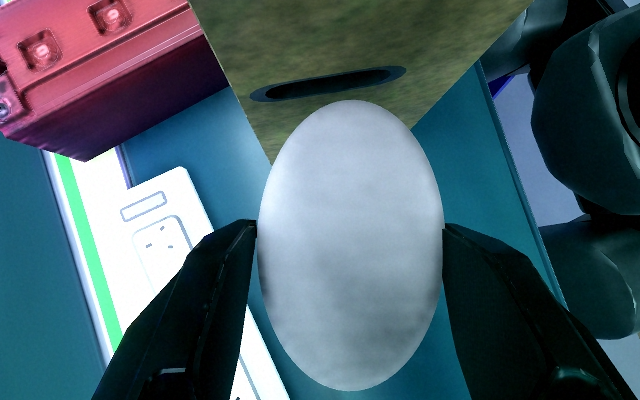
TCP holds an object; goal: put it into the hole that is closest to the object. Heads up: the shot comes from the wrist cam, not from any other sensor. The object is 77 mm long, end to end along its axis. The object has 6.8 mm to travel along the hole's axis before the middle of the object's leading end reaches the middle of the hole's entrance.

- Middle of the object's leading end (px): (353, 100)
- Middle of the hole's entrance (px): (328, 84)
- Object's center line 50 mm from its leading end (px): (350, 280)
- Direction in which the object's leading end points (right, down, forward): [0.03, -0.98, 0.18]
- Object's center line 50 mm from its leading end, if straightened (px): (386, 276)
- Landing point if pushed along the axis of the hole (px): (349, 77)
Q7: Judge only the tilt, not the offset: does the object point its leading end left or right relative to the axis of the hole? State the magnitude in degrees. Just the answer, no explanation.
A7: Right, 11°
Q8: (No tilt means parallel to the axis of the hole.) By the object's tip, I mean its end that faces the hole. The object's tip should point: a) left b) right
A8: a
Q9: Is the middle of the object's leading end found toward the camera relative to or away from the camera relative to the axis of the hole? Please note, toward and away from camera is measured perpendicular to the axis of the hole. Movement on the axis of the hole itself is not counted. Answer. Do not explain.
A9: Toward
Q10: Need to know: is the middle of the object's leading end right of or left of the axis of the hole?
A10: Right
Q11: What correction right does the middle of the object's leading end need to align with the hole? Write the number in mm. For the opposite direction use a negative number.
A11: -6.4
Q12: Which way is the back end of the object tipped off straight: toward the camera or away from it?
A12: The back end is tipped toward the camera.
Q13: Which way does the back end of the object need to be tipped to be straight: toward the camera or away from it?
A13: The back end needs to be tipped away from the camera.
